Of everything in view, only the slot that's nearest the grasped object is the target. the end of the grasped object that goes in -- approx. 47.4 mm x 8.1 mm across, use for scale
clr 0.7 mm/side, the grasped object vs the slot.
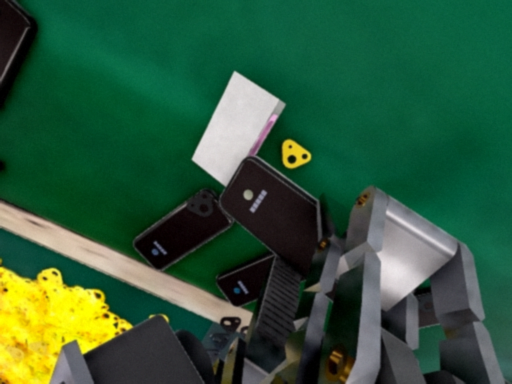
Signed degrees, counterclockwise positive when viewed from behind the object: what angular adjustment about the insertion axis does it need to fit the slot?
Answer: +3

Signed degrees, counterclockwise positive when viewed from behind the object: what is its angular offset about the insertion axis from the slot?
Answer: -3

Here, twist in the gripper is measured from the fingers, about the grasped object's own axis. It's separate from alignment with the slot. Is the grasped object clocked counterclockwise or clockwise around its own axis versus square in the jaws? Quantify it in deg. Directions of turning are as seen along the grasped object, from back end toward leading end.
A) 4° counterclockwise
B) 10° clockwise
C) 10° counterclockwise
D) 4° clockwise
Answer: D

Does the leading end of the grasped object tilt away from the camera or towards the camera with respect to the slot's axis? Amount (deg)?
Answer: 1° away

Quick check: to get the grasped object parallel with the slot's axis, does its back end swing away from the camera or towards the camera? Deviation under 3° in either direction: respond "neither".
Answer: neither
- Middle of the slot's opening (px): (254, 149)
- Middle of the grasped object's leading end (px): (232, 178)
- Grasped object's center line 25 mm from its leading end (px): (258, 198)
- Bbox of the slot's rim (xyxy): [236, 120, 273, 176]
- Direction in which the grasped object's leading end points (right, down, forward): [-0.77, -0.59, 0.24]
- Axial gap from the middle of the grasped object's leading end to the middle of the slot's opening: 1.2 mm
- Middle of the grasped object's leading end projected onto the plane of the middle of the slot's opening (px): (230, 177)
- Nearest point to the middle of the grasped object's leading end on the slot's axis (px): (255, 150)
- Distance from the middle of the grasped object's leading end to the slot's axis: 27.6 mm
